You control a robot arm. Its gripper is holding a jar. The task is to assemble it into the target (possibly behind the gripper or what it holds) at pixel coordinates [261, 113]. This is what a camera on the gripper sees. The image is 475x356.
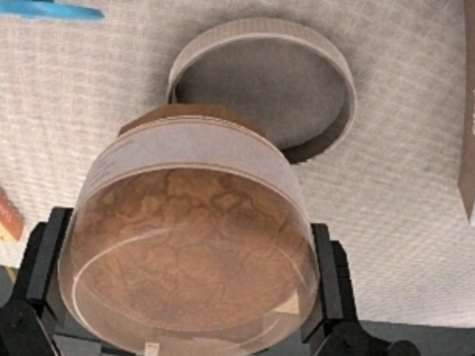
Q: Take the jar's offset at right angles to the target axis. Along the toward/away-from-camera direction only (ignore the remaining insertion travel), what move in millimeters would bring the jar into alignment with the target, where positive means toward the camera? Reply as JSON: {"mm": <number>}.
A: {"mm": 14}

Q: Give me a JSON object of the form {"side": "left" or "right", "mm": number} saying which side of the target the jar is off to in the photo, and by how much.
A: {"side": "left", "mm": 28}

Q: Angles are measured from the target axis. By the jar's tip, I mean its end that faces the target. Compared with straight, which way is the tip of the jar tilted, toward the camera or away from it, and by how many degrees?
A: Away from the camera, 15°

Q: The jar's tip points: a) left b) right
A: a

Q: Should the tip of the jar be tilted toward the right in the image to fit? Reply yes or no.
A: yes
